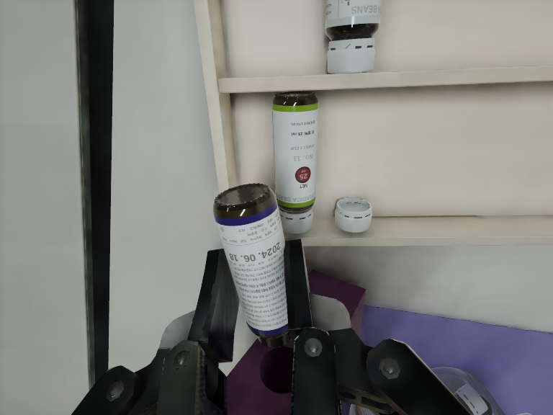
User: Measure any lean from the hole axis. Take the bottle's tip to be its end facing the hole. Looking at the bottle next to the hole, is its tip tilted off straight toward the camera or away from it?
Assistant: Its tip is tilted off toward the camera.

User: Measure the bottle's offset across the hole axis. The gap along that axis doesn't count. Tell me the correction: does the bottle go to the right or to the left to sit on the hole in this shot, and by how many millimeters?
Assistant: To the right, 2.3 millimeters

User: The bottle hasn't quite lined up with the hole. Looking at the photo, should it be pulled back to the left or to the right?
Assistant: It should be pulled back to the right.

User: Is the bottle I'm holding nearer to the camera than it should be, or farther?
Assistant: It's nearer than it should be.

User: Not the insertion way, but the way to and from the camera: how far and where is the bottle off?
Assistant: 1.0 mm too close to the camera

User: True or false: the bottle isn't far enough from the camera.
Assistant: True

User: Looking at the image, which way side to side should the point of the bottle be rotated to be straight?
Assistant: Left
